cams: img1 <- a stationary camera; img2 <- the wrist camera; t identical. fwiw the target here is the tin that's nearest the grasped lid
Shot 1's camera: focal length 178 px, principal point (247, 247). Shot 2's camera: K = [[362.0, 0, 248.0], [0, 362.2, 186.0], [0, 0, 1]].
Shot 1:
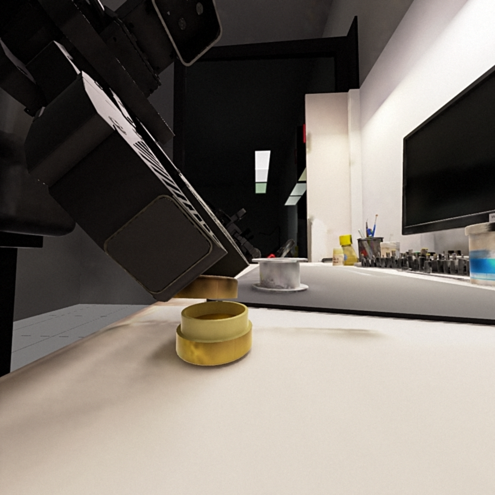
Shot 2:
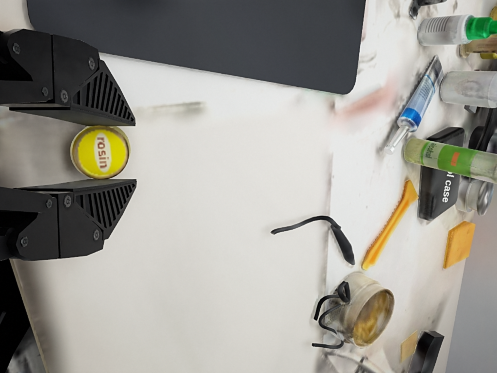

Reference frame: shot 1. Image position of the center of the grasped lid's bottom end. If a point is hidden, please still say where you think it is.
(201, 296)
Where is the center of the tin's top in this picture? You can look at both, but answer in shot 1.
(215, 309)
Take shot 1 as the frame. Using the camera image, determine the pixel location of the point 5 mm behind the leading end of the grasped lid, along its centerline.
(202, 284)
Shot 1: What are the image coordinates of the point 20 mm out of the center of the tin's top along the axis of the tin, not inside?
(216, 260)
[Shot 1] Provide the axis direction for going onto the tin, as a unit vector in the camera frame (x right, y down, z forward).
[0.00, 1.00, -0.04]
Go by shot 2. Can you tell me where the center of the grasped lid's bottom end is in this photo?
(99, 152)
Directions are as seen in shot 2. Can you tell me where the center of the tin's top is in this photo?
(108, 150)
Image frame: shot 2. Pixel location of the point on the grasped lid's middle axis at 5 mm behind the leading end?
(101, 152)
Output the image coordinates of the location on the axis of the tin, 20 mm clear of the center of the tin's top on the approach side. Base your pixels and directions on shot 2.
(118, 156)
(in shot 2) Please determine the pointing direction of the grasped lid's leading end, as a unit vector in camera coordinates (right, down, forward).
[-0.57, -0.06, 0.82]
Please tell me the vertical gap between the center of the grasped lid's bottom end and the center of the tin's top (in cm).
0.5 cm
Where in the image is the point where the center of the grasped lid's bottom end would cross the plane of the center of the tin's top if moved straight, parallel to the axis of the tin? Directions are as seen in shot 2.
(97, 151)
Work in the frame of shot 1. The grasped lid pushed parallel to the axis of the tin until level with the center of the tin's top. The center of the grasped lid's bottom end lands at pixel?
(201, 308)
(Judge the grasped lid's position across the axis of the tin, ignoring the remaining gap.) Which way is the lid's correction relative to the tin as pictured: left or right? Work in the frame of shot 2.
Right
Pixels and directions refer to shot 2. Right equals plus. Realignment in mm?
6 mm
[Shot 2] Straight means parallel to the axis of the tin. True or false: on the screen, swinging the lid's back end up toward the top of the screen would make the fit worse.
True
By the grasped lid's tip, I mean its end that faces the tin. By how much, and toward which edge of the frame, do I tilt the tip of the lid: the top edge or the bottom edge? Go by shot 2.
11° toward the top edge
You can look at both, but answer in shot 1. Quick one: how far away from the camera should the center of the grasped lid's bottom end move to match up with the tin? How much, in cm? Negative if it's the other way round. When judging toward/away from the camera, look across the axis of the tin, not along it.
-0.2
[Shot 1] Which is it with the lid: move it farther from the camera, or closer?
Move it closer to the camera, 2 mm.
